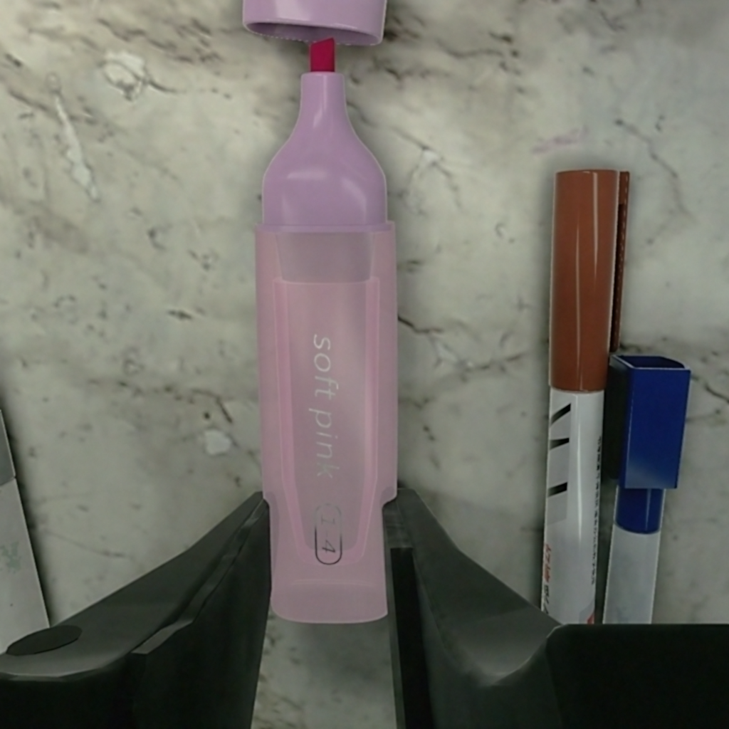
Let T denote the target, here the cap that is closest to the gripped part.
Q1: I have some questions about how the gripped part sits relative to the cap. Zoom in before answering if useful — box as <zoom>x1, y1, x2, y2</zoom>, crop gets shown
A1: <zoom>140, 0, 410, 270</zoom>
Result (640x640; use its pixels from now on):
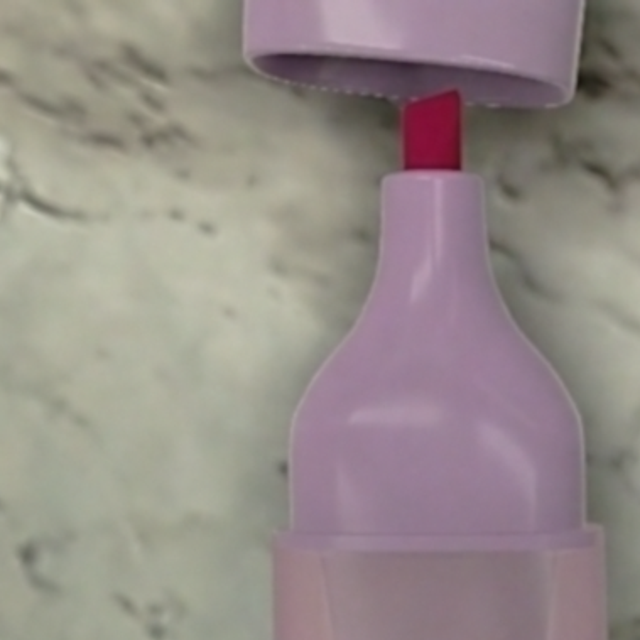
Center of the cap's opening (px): (411, 80)
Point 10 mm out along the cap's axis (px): (401, 226)
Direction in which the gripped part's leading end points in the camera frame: [0.00, -0.96, -0.27]
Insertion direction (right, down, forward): [0.09, -0.97, -0.25]
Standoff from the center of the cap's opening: 1.1 mm
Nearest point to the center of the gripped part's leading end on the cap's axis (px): (409, 96)
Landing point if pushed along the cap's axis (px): (432, 71)

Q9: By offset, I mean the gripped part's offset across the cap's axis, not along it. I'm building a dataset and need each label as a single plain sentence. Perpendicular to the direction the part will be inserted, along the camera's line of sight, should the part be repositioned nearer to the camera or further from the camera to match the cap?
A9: It should be repositioned further from the camera.

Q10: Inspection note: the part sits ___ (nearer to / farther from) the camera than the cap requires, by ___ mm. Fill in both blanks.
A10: Nearer to, 4.0 mm

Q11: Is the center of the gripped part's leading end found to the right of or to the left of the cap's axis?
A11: Right

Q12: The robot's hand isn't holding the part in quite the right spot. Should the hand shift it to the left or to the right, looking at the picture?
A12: It should shift it to the left.

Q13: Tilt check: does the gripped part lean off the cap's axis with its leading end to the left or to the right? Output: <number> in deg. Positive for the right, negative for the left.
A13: -5

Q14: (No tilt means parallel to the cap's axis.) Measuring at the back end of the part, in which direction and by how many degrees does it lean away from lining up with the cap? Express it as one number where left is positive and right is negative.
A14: -5°

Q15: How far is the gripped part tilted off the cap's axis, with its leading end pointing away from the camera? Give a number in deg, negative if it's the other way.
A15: -1
